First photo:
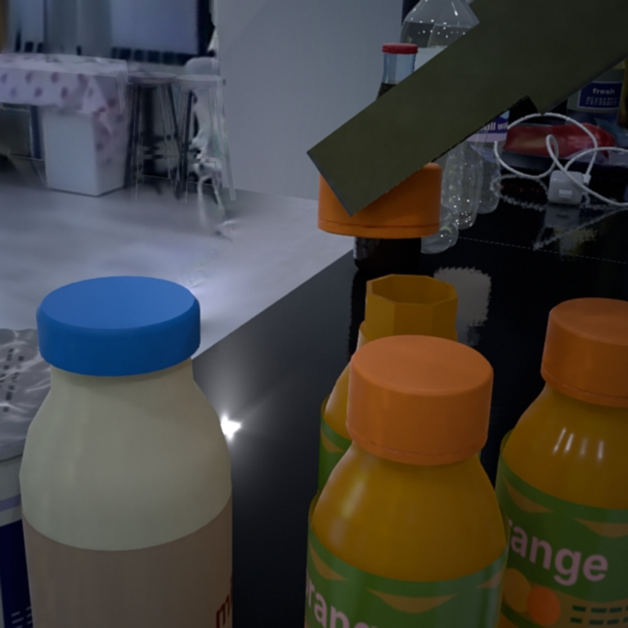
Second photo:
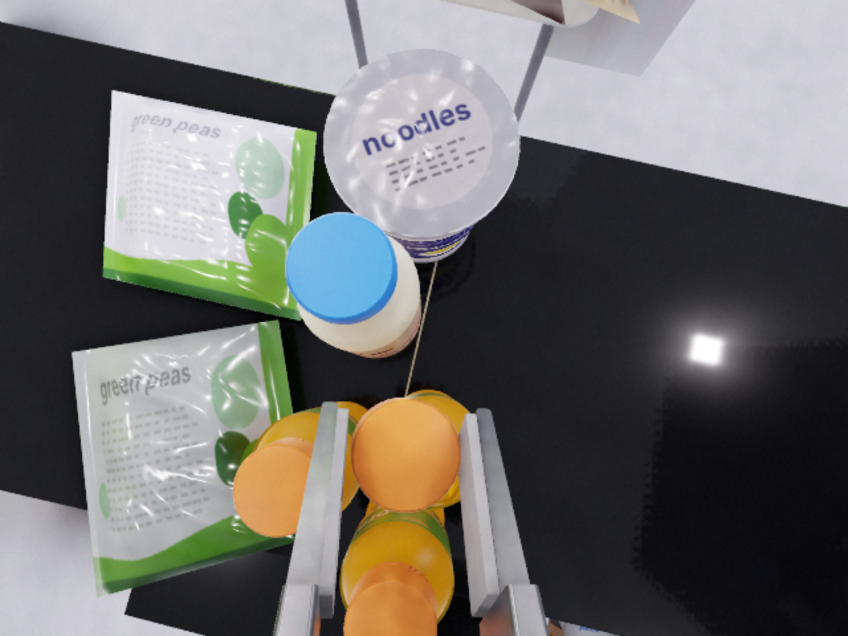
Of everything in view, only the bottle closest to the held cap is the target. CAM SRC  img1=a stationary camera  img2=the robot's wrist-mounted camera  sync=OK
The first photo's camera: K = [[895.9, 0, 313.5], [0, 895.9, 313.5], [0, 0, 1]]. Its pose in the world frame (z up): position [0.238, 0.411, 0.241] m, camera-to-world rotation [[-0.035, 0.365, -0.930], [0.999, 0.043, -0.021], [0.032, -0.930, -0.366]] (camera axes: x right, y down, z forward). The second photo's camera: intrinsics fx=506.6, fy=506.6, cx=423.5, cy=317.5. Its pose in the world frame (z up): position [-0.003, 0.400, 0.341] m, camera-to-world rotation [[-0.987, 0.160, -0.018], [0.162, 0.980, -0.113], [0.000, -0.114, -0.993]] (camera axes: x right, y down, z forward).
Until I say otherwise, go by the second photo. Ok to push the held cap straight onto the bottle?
No. Tilt the held cap's rear end 8.2 degrees to the left, pivoting on its leading end. Shift the held cap 10.0 mm to the right and 9.4 mm toward the bottom of the picture. Then guide it straight on.

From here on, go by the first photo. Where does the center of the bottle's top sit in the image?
(411, 289)

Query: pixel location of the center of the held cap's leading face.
(377, 230)

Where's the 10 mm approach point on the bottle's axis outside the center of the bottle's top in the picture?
(414, 255)

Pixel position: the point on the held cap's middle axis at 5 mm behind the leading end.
(378, 211)

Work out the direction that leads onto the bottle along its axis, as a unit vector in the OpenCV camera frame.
[-0.03, 0.93, 0.37]

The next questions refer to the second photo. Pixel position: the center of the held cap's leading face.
(401, 448)

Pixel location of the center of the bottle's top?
(431, 467)

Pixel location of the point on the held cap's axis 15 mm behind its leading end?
(406, 454)

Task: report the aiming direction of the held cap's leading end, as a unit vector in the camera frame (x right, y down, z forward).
[-0.14, 0.15, 0.98]

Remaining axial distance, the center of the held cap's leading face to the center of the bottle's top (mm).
19.3 mm

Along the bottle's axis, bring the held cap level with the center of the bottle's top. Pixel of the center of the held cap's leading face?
(403, 441)

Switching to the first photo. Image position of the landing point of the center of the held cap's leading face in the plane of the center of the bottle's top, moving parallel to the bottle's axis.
(373, 298)

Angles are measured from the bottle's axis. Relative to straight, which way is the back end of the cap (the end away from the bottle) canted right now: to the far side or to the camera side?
Far side

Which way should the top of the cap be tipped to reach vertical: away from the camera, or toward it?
toward
